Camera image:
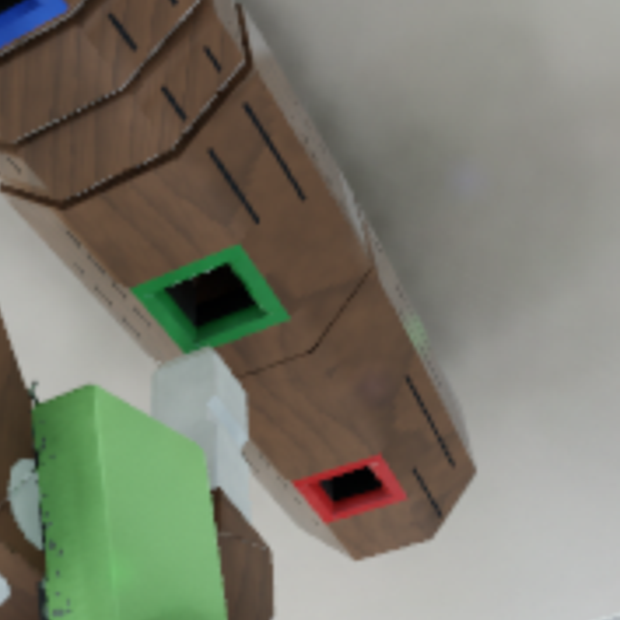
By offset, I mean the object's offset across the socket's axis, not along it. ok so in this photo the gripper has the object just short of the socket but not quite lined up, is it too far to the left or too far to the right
too far to the left
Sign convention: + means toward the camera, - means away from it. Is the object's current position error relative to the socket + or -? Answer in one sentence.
The error is -.
